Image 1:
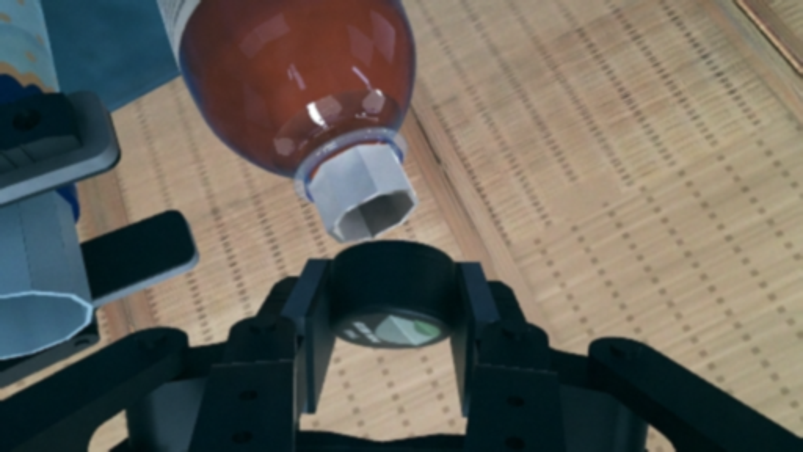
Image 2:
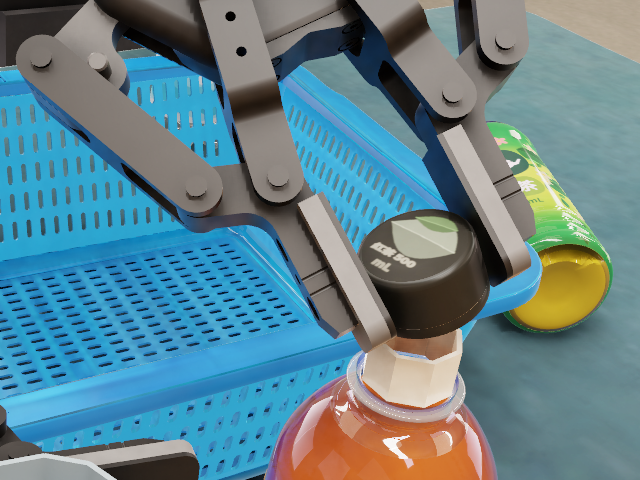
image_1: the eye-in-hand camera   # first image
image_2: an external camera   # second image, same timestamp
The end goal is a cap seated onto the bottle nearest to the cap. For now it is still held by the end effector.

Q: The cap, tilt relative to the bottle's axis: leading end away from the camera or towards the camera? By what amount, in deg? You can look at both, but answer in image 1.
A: Away, 7 degrees

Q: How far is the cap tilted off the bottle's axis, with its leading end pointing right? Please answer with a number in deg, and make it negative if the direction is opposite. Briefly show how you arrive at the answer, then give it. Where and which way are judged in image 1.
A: Leading end at (393, 266)
10 mm back along its center line: (392, 304)
If it were straight, that would be at (409, 302)
The difference has a component of 16.5 px left
At about 4.15 px/mm, that's 16.5 / 4.15 = 4.0 mm
Its back end leans asin(4.0 / 10) = 24° that way, so its leading end points right
So: 24

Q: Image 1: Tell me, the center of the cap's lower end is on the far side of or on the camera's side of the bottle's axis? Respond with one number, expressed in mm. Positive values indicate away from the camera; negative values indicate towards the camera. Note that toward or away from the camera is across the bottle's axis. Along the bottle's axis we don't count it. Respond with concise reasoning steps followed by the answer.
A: Image 1: leading end at (393, 266), bottle at (375, 217)
Image 2: leading end at (429, 296), bottle at (417, 333)
Let g be the gap along the axis, d the offset away from image 1's camera, and s the offset to the right in image 1
s ≈ -0.9 mm
In image 1 it looks 12.9 mm out along the axis: 0.91 g + 0.41 d = 12.9
In image 2 it looks 9.7 mm out along the axis: 0.82 g - 0.42 d + 0.39 s = 9.7
Solving: g = 13.3 mm, d = 2.0 mm
So: 2.0

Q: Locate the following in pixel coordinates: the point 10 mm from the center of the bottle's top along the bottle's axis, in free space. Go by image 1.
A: (390, 251)

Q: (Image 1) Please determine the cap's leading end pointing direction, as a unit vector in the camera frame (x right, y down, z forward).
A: [0.01, -0.88, 0.47]

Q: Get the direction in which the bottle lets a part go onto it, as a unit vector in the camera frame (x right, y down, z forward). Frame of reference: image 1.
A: [-0.40, -0.83, 0.39]

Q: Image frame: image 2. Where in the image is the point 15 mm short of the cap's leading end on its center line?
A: (416, 251)

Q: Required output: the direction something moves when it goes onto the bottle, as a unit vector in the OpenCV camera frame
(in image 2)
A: [-0.14, 0.84, 0.52]

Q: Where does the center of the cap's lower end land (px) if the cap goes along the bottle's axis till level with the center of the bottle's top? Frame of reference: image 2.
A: (419, 339)

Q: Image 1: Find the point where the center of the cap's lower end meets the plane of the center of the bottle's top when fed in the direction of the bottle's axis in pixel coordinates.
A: (373, 222)

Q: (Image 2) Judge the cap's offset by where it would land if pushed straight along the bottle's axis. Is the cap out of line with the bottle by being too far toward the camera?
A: Yes

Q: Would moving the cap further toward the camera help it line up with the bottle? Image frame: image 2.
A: No
